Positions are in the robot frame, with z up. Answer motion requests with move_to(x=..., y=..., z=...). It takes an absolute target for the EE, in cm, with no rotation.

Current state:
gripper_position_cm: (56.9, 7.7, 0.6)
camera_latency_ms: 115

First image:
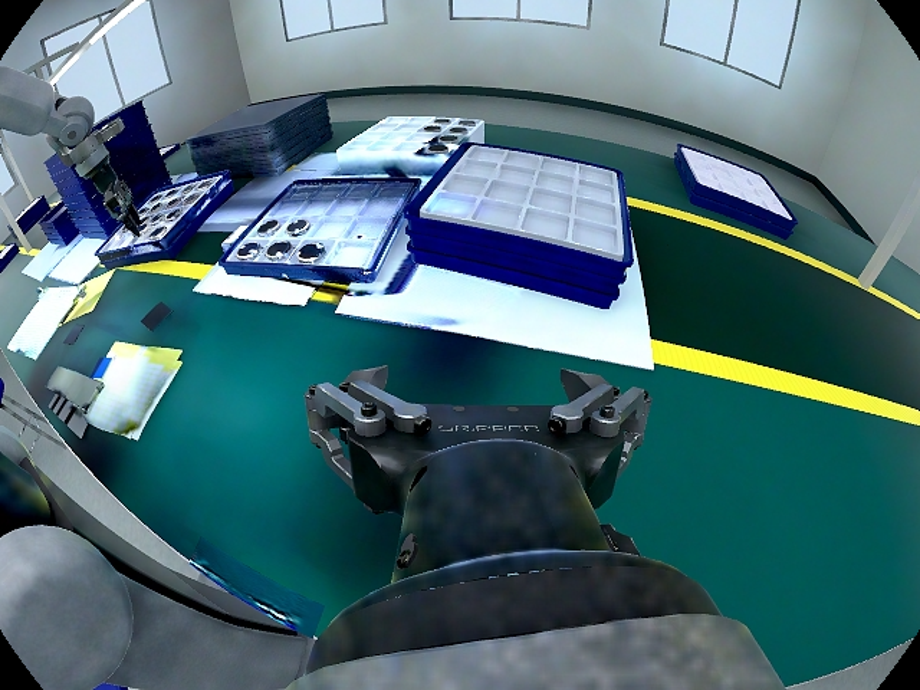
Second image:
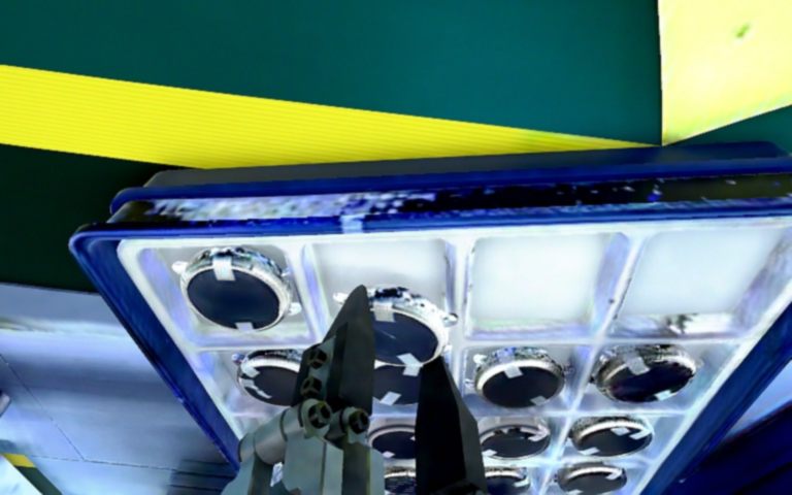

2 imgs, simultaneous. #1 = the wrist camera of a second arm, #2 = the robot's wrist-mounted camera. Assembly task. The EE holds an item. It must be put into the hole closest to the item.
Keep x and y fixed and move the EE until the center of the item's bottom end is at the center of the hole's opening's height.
move_to(x=56.9, y=7.7, z=0.3)
